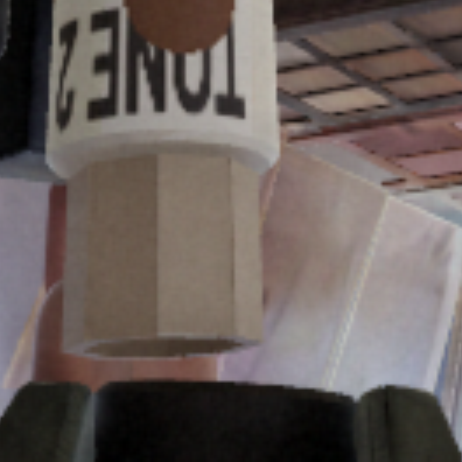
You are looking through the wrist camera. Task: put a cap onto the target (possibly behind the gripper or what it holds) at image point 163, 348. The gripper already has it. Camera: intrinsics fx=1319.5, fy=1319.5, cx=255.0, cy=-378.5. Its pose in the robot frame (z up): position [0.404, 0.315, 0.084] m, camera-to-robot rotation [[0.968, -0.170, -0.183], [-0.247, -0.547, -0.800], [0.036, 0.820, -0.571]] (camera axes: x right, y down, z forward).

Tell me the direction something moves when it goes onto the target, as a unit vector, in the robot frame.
[0.00, 0.00, -1.00]

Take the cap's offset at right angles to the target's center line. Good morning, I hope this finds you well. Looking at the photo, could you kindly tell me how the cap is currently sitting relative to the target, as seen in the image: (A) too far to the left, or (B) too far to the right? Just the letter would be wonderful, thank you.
B

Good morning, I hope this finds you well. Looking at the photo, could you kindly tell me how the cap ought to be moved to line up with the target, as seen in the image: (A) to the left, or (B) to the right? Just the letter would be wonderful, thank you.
A

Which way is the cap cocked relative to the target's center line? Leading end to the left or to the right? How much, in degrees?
right, 5°

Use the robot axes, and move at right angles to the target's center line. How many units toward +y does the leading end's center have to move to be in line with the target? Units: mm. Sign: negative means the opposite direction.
0

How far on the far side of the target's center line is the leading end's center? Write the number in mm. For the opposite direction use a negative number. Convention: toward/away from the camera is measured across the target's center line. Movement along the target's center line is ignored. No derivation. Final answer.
-2

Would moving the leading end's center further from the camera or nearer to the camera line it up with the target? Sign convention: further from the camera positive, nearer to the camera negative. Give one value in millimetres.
+2

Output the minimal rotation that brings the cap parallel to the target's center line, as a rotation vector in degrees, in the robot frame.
[0, 5, 0]
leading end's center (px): (228, 392)
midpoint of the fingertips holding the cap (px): (223, 444)
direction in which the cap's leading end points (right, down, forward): [0.04, -0.83, 0.56]
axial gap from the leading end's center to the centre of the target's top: 3 mm
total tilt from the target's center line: 5°
